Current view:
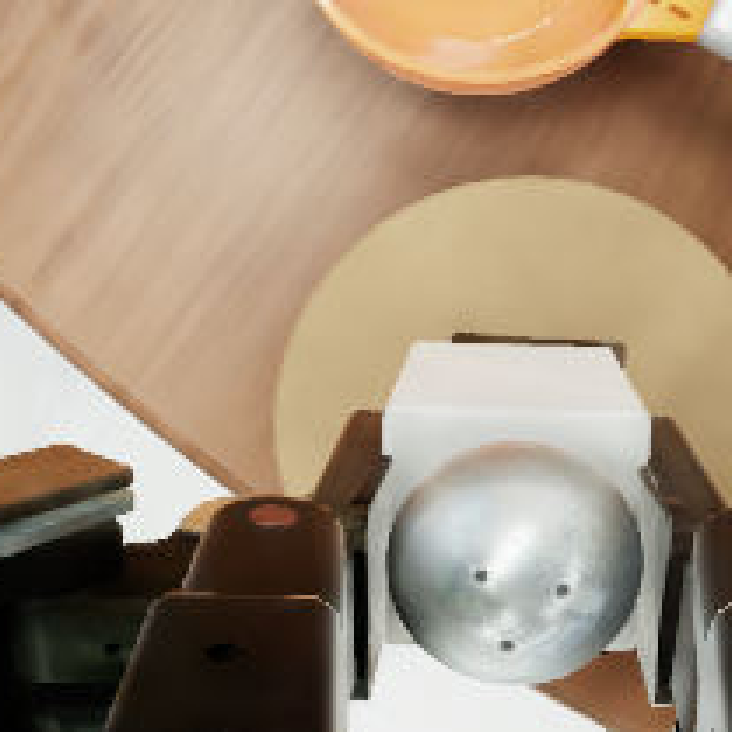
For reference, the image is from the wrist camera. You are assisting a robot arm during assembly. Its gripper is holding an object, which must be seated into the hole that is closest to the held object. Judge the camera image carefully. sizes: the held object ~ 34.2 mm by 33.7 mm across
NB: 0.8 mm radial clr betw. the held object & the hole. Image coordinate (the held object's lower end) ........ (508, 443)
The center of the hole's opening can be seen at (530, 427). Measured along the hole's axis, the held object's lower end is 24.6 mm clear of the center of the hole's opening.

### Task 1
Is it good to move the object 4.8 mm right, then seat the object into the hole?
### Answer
No. Tilt the object's back end 5 degrees up in the image, pivoting on its leading end. Roll it 2 degrees clockwise, as seen from its back end. Then make that move, and push it straight in.
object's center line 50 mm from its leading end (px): (512, 520)
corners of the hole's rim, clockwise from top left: (445, 331), (626, 341), (614, 519), (431, 509)
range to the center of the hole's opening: 19.0 cm
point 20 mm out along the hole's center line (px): (535, 437)
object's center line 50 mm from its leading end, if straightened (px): (520, 487)
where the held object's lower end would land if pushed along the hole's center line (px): (505, 429)
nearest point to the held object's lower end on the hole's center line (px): (537, 440)
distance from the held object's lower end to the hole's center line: 4.8 mm
